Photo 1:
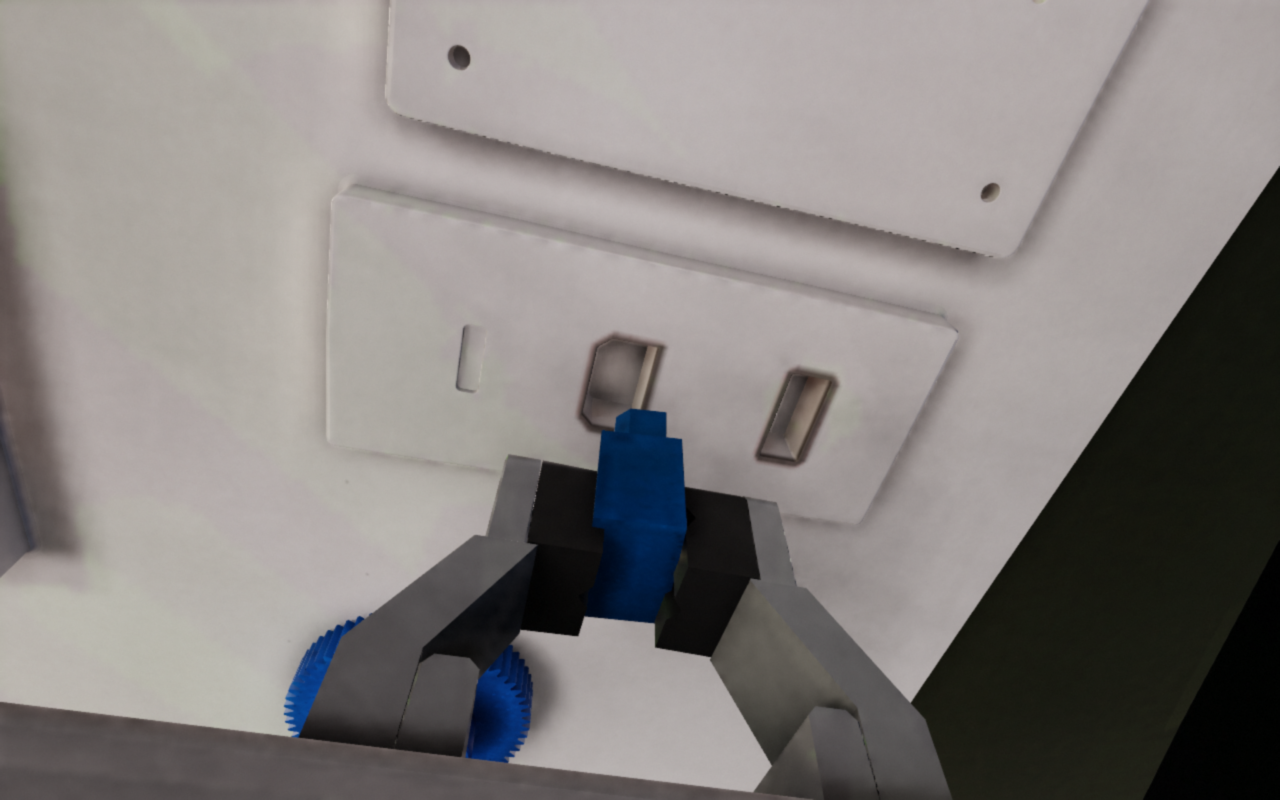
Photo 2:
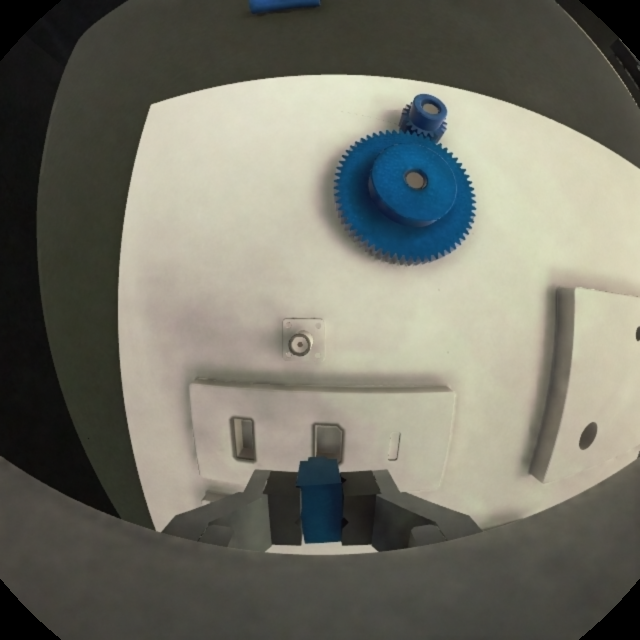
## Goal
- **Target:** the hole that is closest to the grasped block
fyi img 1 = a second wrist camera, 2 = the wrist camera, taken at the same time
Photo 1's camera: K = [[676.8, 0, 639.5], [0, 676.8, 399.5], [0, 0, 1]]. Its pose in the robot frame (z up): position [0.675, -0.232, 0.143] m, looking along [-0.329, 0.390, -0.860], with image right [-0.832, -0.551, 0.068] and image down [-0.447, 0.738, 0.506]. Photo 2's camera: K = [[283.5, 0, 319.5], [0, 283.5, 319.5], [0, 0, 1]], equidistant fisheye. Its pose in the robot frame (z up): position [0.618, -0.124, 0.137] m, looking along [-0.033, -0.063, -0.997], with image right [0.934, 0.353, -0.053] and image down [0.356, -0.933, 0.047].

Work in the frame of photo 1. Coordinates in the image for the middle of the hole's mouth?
(618, 387)
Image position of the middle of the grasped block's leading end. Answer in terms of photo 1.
(635, 448)
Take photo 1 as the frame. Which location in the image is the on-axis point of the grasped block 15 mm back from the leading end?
(632, 515)
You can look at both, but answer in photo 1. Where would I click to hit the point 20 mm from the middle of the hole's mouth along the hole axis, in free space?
(622, 445)
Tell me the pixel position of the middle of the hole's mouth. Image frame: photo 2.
(328, 446)
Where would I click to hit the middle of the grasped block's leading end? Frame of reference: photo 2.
(321, 476)
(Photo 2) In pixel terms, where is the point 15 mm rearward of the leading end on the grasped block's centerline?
(322, 497)
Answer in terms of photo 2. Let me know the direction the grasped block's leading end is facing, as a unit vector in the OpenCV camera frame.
[-0.01, 0.09, 1.00]
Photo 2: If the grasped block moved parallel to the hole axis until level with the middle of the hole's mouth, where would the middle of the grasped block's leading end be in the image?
(324, 448)
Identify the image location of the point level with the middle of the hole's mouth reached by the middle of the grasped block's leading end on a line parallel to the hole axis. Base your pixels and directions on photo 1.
(628, 384)
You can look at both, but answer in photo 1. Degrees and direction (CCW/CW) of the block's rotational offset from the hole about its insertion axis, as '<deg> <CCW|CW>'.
6 CCW
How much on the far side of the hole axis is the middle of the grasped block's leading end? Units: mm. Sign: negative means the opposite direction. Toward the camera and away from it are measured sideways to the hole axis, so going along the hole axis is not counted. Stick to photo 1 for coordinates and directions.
-0.4
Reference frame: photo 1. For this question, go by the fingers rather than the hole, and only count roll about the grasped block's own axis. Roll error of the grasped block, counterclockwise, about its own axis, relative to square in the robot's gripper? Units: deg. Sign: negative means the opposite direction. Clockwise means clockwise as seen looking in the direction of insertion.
5
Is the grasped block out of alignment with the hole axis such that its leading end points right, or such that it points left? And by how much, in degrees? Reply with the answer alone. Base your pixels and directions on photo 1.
right, 5 degrees
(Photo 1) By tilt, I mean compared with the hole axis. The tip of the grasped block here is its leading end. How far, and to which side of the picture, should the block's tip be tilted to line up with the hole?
5° to the left
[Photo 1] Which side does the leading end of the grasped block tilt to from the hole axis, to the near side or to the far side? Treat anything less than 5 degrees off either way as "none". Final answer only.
near side
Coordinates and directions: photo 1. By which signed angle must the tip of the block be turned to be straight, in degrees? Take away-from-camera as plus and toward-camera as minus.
+6°
